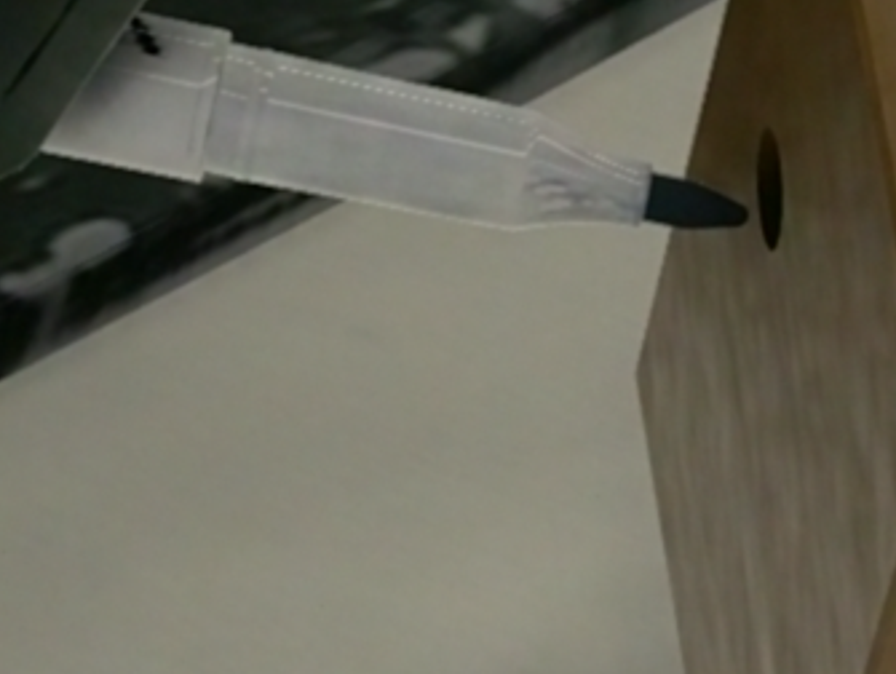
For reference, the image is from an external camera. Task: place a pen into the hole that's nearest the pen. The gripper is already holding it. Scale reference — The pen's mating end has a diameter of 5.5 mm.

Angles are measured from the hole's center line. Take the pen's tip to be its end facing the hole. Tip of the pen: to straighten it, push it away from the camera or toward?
Away
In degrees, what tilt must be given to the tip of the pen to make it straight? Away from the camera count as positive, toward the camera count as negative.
+10°
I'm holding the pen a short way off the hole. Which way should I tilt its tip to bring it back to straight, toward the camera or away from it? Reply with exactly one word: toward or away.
away
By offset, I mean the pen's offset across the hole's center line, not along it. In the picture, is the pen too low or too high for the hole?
It's too low in the picture.
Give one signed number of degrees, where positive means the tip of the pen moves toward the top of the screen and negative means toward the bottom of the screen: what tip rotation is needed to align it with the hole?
14
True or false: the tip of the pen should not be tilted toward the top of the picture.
False
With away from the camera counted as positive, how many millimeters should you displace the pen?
1.5 mm
